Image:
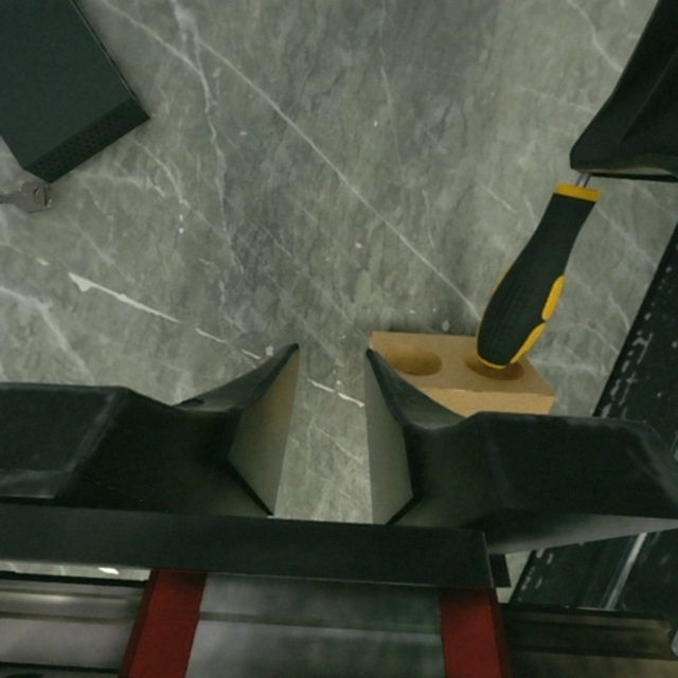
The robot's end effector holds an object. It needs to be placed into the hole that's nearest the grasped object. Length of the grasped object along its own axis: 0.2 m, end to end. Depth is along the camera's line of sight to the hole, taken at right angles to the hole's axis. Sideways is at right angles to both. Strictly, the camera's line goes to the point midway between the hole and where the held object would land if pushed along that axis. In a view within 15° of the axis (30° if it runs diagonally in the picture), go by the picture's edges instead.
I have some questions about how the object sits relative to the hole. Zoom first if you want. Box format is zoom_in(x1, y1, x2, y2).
zoom_in(390, 190, 640, 440)
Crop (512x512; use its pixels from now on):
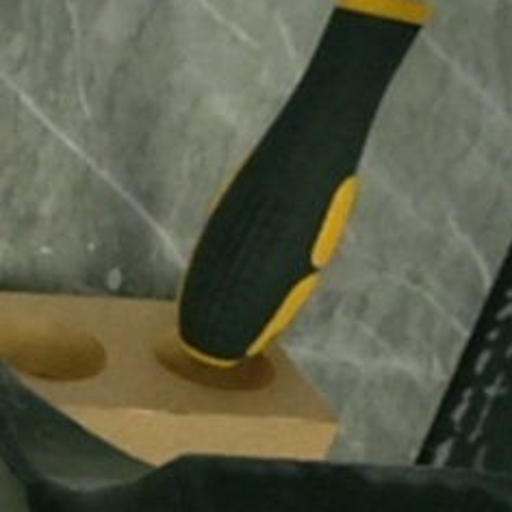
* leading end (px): (207, 351)

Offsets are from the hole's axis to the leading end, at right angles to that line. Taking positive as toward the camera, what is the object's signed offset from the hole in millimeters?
+2.5 mm

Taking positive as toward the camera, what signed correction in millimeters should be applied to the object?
-2.5 mm
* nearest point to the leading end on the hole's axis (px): (213, 348)

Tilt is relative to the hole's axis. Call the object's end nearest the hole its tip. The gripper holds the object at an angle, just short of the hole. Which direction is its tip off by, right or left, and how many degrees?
Left, 7 degrees

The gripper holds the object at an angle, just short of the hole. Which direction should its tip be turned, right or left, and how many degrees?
Right, 7 degrees
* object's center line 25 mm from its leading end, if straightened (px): (231, 279)
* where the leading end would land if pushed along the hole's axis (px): (204, 359)
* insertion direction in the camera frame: [-0.03, 0.86, 0.52]
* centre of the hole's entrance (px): (210, 357)

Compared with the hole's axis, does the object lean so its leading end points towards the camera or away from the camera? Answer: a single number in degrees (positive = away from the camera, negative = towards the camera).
-5
